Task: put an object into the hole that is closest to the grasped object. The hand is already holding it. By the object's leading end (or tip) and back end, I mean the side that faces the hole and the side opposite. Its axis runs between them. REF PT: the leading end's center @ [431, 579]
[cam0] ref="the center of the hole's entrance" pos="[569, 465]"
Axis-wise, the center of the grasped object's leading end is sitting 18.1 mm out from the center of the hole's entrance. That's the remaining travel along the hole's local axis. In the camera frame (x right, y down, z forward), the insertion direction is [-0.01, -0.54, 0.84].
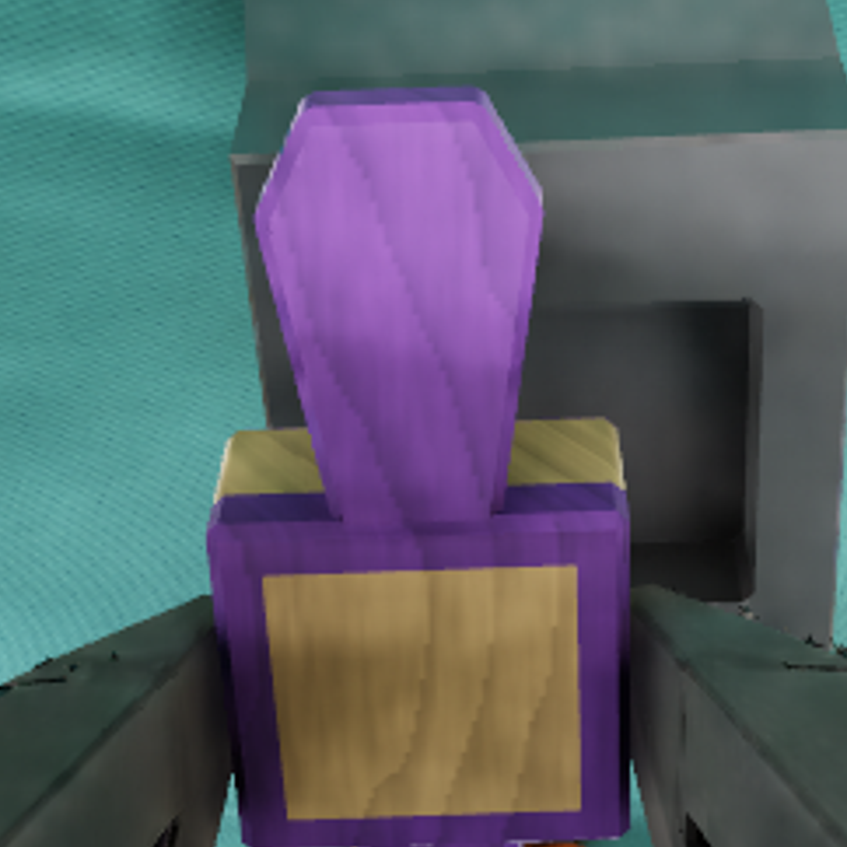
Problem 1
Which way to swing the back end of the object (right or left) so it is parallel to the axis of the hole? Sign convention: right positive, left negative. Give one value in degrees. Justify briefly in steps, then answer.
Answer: Leading end at [431, 579]
10 mm back along its center line: [428, 651]
If it were straight, that would be at [427, 661]
The difference has a component of 1.3 px right
At about 12.53 px/mm, that's 1.3 / 12.53 = 0.1 mm
Its back end leans asin(0.1 / 10) = 1° that way, so its leading end points left
So: -1
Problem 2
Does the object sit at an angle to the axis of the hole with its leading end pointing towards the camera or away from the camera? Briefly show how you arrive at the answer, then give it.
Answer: If it were straight, the object would be seen about 41° from end-on
It's seen about 35° from end-on
Its back end leans 41 - 35 = 6° towards the camera, so its leading end points away from the camera
So: Away
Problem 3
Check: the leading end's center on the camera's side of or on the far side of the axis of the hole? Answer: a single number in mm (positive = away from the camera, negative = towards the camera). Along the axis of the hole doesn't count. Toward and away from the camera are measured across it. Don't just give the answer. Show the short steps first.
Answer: Leading end at [431, 579], hole at [569, 465]
Gap along the axis ≈ 18.1 mm
Pushed straight in, it lands at [436, 449]
Its miss has a component of 16.5 px towards the camera
Scale that way ≈ 8.64 px/mm
Offset = 16.5 / 8.64 = 1.9 mm
So: -1.9
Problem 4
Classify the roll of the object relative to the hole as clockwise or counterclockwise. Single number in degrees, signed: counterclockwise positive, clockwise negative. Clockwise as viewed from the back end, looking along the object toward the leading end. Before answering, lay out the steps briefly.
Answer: Across its leading end, its midline runs from [244, 585] to [617, 572]
Matched to the hole, that would run from [244, 587] to [617, 570]
So it's rolled about 1° clockwise
So: -1
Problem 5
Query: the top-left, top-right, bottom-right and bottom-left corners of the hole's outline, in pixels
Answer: [364, 314], [764, 298], [754, 601], [394, 614]
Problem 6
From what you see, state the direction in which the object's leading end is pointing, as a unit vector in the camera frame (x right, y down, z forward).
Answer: [-0.02, -0.44, 0.90]
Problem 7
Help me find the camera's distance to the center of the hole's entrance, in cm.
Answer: 18.1 cm
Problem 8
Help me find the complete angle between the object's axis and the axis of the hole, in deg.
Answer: 6
